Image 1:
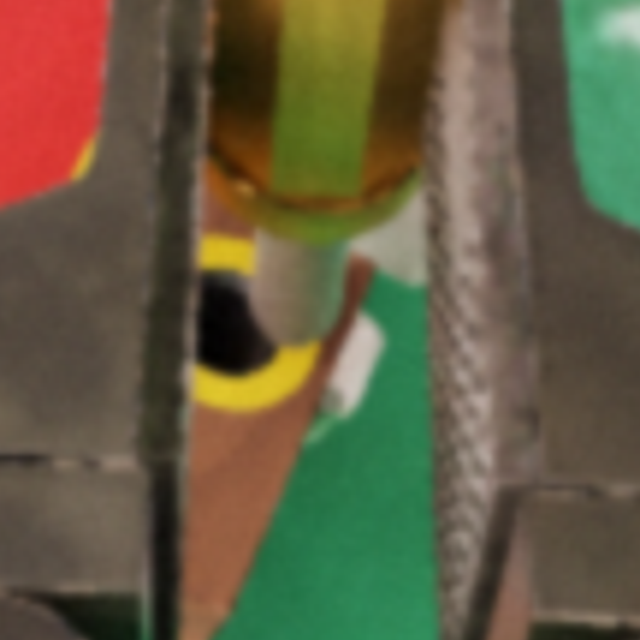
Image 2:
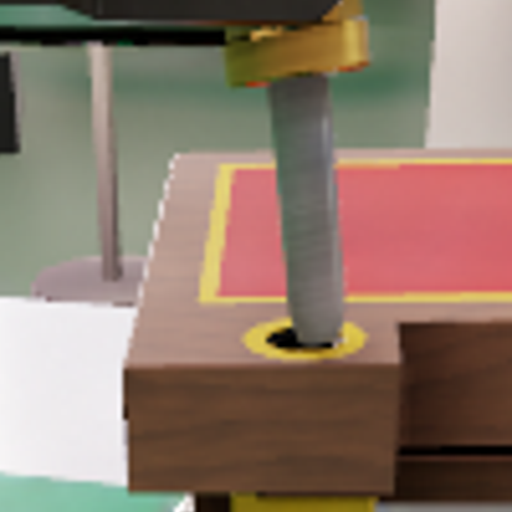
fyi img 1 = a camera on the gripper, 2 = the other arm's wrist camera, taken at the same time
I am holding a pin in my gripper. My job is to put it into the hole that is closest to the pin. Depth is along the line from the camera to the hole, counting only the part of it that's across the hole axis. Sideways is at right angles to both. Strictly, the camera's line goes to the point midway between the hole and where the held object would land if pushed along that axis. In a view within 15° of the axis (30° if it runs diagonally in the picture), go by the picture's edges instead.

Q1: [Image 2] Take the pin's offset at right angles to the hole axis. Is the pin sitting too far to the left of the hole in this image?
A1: No
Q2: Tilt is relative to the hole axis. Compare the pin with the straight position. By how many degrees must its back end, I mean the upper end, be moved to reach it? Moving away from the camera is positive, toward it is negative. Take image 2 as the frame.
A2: -12°
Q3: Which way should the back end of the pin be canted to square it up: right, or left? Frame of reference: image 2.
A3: It should be canted right.
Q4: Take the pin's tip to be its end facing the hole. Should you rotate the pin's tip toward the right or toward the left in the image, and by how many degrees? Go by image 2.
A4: Toward the left, 7°
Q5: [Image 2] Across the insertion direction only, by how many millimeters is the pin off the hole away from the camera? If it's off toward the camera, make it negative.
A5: -4 mm
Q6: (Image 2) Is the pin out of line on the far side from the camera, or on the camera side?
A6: On the camera side, 4 mm.
